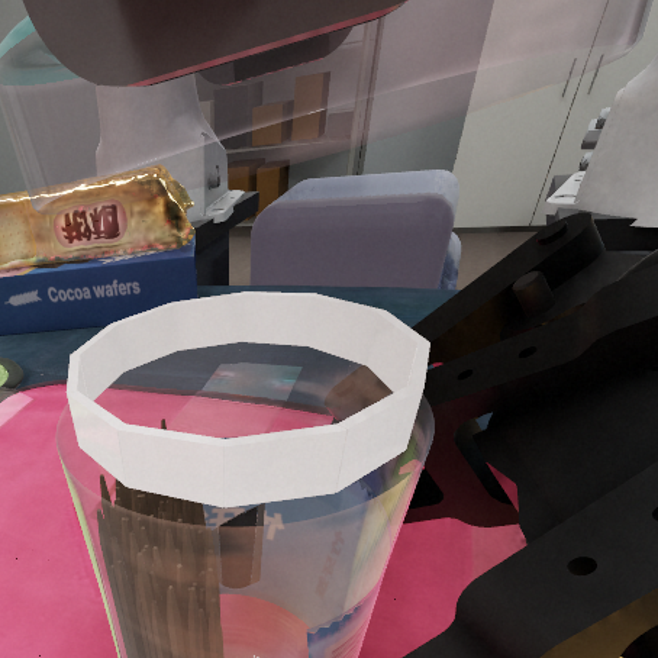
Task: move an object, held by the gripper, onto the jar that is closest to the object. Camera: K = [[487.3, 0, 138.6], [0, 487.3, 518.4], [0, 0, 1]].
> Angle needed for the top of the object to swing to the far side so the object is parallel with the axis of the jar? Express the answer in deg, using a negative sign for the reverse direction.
-1
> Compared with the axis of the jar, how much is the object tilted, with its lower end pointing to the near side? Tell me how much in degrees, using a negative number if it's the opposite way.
+1
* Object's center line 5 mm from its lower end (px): (279, 73)
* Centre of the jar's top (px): (236, 348)
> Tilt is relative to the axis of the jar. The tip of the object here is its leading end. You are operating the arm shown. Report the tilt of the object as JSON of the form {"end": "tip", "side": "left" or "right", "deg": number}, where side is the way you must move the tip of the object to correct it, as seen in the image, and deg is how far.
{"end": "tip", "side": "left", "deg": 7}
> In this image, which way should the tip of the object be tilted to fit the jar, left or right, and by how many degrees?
Left, 7 degrees
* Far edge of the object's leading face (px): (276, 123)
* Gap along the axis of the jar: 23 mm
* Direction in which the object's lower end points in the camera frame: [0.24, 0.76, 0.61]
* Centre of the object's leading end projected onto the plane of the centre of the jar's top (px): (270, 347)
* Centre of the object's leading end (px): (282, 135)
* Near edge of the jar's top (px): (227, 443)
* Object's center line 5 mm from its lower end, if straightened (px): (285, 71)
